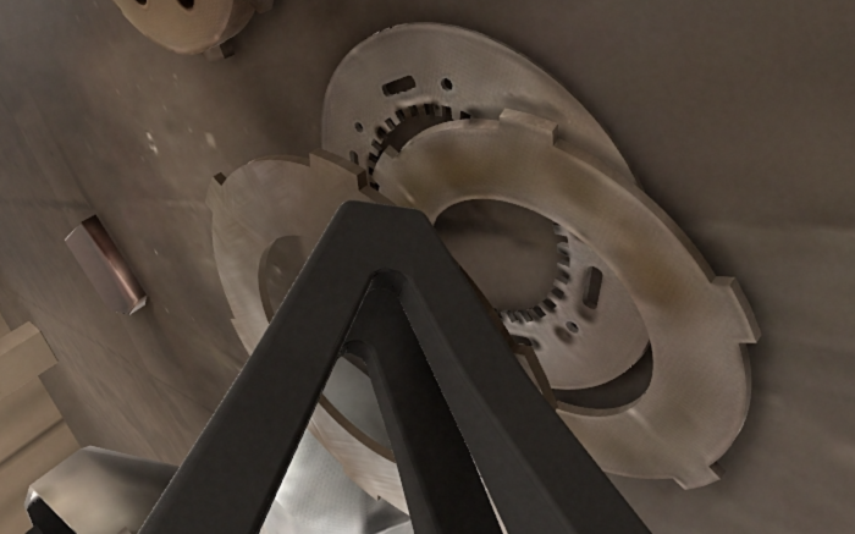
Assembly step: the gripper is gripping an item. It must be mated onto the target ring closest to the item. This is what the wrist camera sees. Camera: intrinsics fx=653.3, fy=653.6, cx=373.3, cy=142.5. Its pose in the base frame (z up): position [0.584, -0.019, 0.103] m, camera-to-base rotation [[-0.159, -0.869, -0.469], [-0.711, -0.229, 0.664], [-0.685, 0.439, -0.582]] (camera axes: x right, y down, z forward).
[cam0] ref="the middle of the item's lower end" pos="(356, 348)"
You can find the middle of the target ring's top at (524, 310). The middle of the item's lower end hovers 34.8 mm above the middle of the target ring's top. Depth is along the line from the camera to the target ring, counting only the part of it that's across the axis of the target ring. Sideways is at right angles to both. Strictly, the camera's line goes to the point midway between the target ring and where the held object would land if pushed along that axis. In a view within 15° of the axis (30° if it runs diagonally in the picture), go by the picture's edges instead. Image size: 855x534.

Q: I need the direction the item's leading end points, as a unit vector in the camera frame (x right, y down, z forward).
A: [0.66, -0.42, 0.63]
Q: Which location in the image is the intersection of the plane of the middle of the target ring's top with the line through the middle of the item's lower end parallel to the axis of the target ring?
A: (451, 263)
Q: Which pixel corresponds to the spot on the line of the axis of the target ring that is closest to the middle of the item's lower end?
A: (431, 409)
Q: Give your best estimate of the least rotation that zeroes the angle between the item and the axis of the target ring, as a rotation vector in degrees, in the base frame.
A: [-3, -2, 0]
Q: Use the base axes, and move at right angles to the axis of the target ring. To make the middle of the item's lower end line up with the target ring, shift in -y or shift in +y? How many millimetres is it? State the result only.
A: -y, 21.2 mm
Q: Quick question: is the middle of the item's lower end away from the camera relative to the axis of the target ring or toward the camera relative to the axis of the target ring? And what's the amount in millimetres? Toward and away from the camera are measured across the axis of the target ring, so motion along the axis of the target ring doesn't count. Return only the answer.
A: away, 8.6 mm
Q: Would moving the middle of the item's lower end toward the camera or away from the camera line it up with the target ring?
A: toward
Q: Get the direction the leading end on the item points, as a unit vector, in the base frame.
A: [-0.04, 0.04, -1.00]
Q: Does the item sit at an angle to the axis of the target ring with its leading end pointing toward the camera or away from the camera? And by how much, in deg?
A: away, 3 deg
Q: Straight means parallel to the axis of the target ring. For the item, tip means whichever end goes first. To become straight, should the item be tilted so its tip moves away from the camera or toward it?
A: It should be tilted so its tip moves toward the camera.
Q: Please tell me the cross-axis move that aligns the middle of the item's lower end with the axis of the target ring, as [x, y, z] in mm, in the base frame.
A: [-4.6, -21.2, 0.0]
